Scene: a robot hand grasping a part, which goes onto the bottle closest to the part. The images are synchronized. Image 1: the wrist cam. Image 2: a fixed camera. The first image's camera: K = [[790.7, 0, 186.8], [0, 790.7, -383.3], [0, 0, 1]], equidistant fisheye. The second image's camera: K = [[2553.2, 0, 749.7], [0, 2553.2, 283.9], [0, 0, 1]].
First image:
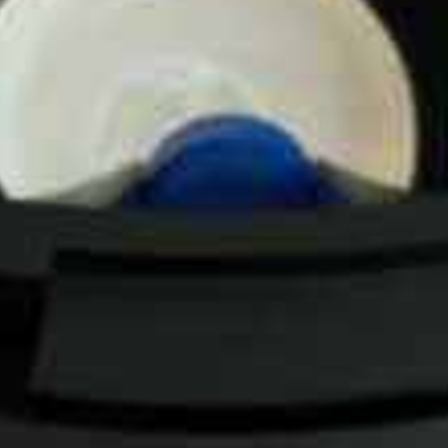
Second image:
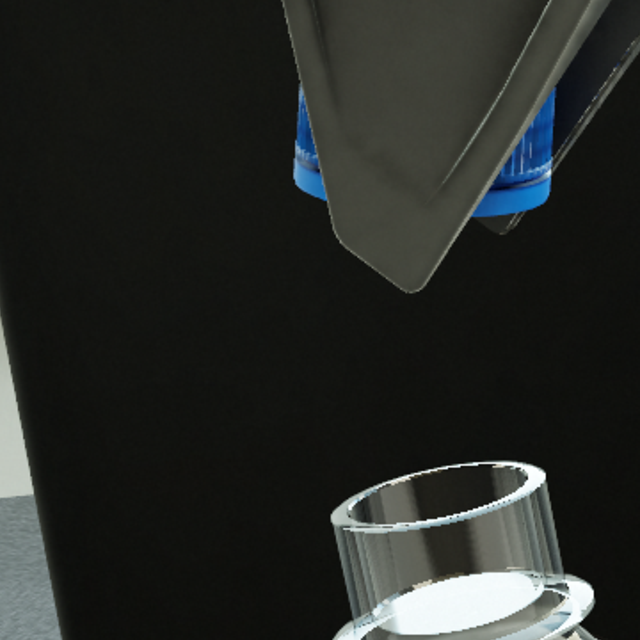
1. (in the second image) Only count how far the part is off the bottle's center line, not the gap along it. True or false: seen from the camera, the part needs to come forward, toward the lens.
True
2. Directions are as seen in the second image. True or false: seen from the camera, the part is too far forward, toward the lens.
False
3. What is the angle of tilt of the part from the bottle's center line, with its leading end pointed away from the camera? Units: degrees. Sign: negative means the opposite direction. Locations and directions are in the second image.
5
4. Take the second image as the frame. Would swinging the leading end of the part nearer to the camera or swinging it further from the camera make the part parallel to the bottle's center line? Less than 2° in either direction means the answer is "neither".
Nearer
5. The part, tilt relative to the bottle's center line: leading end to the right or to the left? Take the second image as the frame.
Left
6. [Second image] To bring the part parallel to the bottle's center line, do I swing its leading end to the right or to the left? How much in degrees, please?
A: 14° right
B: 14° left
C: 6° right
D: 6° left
A
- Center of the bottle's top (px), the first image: (155, 173)
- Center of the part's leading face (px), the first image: (228, 187)
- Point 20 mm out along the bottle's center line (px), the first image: (146, 182)
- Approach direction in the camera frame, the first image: [0.05, 0.56, 0.83]
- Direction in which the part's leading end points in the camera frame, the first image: [0.04, 0.33, 0.94]
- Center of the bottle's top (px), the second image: (437, 493)
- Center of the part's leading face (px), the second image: (422, 186)
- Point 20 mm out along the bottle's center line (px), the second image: (406, 336)
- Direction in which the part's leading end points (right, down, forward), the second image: [-0.09, 0.96, 0.25]
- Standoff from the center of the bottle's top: 35.2 mm
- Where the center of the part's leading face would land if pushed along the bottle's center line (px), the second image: (474, 452)
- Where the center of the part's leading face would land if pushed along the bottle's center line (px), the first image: (229, 169)
